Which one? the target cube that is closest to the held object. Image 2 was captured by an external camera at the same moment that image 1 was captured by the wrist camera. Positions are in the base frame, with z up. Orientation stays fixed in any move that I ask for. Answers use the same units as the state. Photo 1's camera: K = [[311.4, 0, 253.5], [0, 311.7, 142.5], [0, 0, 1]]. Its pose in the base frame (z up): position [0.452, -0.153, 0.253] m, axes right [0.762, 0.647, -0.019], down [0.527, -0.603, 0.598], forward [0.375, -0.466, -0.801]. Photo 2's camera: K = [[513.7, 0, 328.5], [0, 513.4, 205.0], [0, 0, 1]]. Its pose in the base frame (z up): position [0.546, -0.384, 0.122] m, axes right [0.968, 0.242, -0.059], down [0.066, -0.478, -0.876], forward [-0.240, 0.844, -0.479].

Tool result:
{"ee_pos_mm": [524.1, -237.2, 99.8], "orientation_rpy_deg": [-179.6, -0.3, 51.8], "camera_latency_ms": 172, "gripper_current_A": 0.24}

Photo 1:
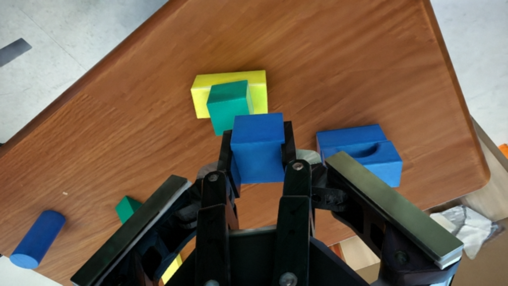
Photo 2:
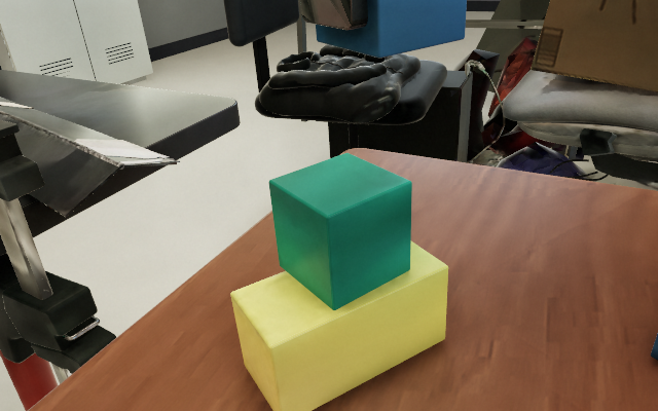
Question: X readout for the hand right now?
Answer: 524.1
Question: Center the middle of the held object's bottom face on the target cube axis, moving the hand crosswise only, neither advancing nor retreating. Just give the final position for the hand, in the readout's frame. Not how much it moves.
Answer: [513.3, -258.7, 99.8]
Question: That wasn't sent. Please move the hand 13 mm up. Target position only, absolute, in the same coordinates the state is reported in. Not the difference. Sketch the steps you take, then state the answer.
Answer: Now at [524.1, -237.2, 99.8]
Move by [0.0, 0.0, 13.0]
x: 524.1 + 0.0 = 524.1
y: -237.2 + 0.0 = -237.2
z: 99.8 + 13.0 = 112.8
Answer: [524.1, -237.2, 112.8]
